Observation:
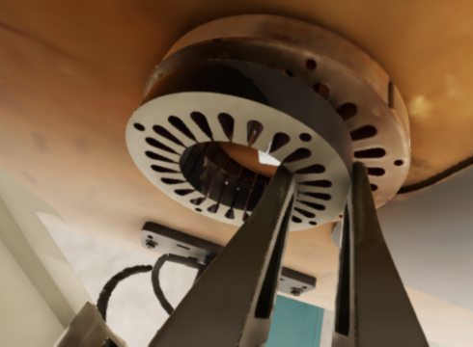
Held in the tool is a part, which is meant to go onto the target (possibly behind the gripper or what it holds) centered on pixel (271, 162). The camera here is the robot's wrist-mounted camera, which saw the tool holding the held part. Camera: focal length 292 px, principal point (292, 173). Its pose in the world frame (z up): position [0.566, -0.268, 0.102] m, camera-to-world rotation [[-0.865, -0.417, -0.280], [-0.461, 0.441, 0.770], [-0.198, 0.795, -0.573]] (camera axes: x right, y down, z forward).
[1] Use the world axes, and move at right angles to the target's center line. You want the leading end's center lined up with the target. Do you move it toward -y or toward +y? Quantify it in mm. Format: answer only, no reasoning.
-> 14.4 mm +y
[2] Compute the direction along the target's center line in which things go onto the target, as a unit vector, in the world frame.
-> [0.00, 0.00, -1.00]
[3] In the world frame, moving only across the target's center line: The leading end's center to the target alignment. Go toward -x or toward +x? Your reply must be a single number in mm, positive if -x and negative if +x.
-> 14.3
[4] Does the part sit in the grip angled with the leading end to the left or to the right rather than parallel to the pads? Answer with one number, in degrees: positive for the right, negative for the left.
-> 0
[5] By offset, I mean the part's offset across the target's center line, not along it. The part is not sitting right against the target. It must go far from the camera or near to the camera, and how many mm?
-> Far from the camera, by 17.0 mm.
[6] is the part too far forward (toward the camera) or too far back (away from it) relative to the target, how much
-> too far forward, 17.0 mm
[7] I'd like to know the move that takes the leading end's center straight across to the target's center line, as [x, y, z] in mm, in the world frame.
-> [-14.3, 14.4, 0.0]
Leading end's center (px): (250, 149)
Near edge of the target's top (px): (315, 51)
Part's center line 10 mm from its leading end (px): (244, 167)
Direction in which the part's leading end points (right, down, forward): [0.18, -0.80, 0.57]
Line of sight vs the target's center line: 54 degrees
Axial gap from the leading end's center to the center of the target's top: 9.7 mm
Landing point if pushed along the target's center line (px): (256, 133)
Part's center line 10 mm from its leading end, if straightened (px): (243, 167)
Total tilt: 1 degree
